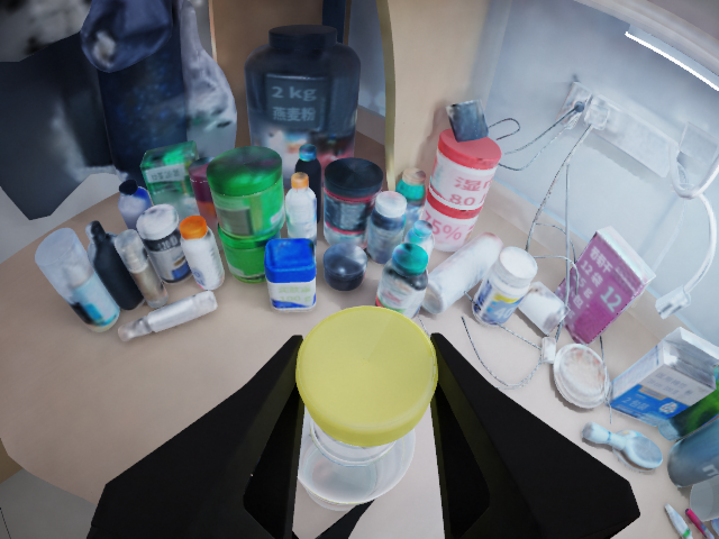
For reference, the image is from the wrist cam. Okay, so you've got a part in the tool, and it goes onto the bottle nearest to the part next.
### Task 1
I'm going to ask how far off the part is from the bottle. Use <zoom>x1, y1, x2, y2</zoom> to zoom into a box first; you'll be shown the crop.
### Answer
<zoom>280, 310, 500, 530</zoom>
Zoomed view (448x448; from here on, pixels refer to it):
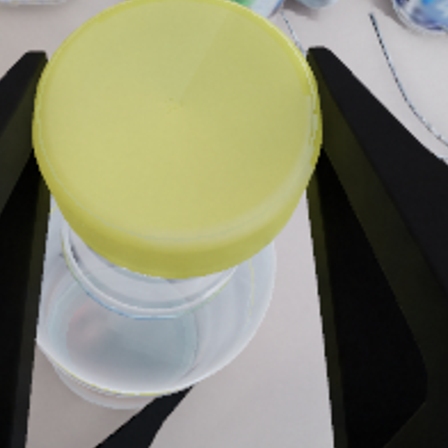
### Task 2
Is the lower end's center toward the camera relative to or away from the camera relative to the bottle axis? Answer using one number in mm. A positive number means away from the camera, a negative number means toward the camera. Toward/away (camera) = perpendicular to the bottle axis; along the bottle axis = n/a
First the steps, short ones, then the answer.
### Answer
Lower end at [177, 154], bottle at [162, 194]
Gap along the axis ≈ 27.9 mm
Pushed straight on, it lands at [164, 207]
Its miss has a component of 11.9 px toward the camera
Scale that way ≈ 4.72 px/mm
Offset = 11.9 / 4.72 = 2.5 mm
Final answer: -2.5
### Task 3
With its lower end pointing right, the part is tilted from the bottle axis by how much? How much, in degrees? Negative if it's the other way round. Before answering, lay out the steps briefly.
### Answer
Lower end at [177, 154]
10 mm back along its center line: [177, 129]
If it were straight, that would be at [184, 129]
The difference has a component of 6.8 px left
At about 6.75 px/mm, that's 6.8 / 6.75 = 1.0 mm
Its top leans asin(1.0 / 10) = 6° that way, so its lower end points right
Final answer: 6
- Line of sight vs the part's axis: 22°
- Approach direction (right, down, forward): [-0.08, 0.66, 0.75]
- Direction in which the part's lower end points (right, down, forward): [0.03, 0.66, 0.75]
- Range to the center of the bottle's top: 14.2 cm
